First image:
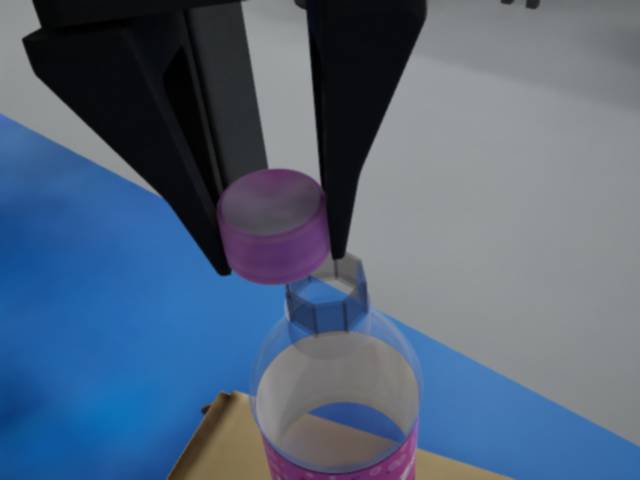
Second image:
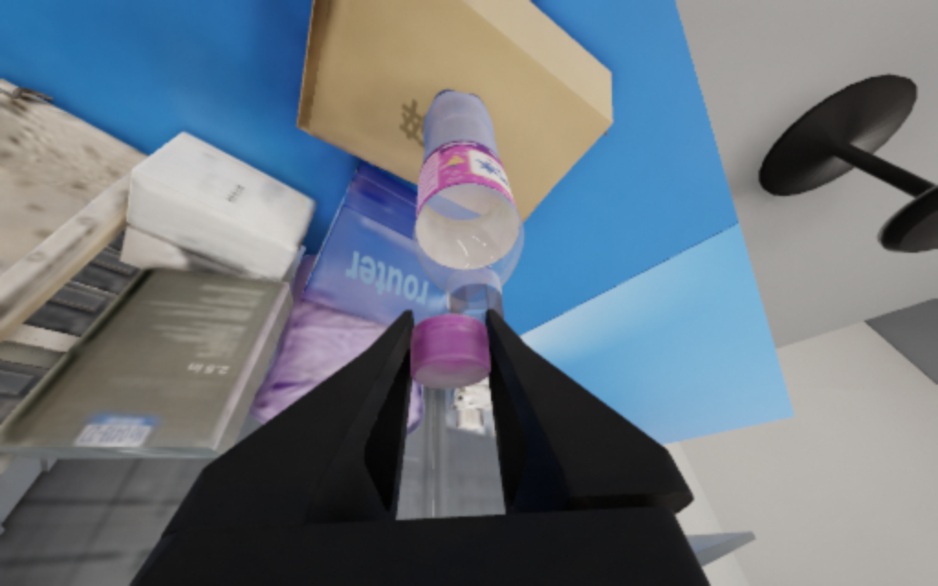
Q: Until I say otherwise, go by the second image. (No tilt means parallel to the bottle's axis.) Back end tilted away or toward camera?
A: away

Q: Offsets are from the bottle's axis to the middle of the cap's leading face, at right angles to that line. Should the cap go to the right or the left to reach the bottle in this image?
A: The right

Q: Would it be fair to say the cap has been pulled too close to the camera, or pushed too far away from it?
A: pulled
